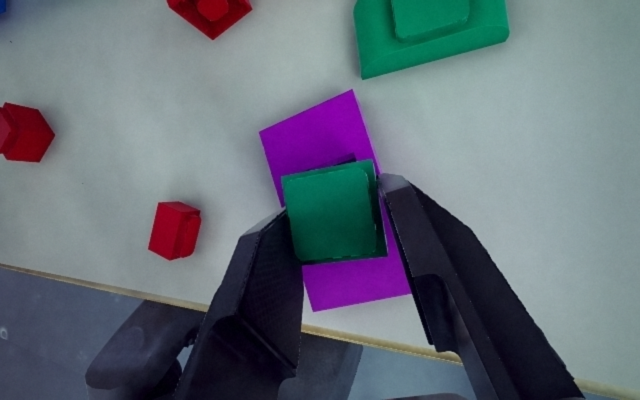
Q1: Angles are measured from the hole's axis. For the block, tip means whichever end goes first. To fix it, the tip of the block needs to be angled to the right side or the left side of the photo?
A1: It needs to be angled to the right side.
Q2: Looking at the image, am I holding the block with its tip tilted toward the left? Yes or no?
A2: Yes
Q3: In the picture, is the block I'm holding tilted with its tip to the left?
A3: Yes
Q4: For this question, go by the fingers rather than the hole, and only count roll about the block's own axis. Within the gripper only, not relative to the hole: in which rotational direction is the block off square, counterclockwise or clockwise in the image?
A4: Clockwise
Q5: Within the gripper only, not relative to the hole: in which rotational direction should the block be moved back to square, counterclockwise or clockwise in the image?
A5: Counterclockwise
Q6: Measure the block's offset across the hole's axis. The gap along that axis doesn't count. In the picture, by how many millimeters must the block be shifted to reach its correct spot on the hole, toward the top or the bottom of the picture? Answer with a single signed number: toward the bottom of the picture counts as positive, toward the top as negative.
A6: -5 mm
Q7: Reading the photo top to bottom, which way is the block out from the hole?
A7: Toward the bottom
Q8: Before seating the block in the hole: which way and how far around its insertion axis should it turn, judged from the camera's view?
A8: counterclockwise 8°
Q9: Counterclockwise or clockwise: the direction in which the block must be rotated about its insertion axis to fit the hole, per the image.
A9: counterclockwise
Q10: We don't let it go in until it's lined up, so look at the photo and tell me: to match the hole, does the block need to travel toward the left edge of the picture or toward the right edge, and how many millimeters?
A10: Toward the left edge, 8 mm
